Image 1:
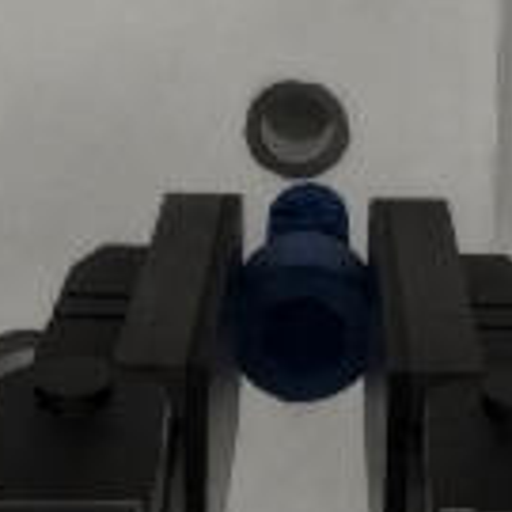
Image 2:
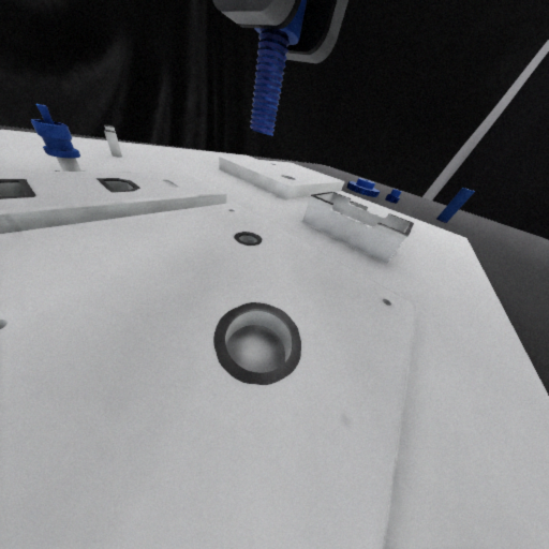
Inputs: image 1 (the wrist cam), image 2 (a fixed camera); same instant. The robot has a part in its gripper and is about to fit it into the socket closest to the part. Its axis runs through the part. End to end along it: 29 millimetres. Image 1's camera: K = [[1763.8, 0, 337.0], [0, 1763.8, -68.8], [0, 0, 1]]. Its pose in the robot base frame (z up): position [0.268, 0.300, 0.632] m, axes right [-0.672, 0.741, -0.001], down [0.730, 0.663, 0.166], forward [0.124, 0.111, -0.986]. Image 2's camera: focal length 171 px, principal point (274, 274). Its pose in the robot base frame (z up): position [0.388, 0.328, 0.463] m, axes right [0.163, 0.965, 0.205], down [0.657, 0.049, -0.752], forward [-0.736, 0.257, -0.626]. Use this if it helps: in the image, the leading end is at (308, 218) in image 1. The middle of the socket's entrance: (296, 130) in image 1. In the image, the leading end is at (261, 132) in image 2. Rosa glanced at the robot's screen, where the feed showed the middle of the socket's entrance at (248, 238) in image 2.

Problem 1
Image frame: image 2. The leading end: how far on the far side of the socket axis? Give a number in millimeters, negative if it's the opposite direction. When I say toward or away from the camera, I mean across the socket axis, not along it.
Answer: 3
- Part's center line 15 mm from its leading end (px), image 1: (305, 275)
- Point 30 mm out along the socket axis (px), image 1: (290, 209)
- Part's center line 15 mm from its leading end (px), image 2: (270, 64)
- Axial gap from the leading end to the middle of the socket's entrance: 39 mm
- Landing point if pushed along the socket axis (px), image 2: (248, 235)
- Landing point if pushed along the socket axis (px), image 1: (313, 115)
